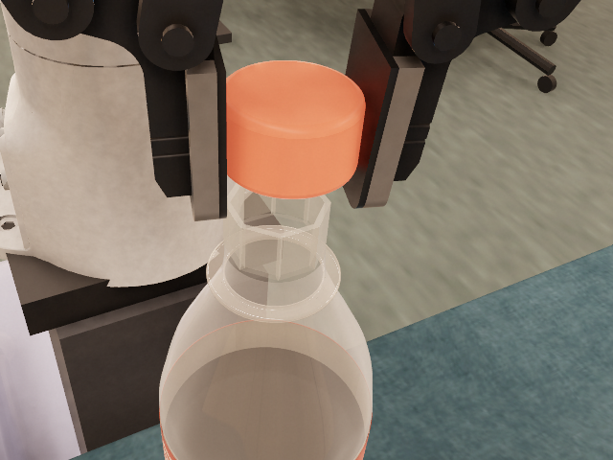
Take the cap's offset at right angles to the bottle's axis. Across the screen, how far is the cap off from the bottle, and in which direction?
1.6 mm to the right

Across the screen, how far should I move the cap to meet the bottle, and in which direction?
1.6 mm to the left

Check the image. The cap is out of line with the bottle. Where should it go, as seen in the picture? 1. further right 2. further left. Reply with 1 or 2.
2

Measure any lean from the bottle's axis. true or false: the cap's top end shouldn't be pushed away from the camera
true

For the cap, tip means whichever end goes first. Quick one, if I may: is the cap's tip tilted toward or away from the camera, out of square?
Toward

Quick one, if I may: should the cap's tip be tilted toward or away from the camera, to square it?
Away
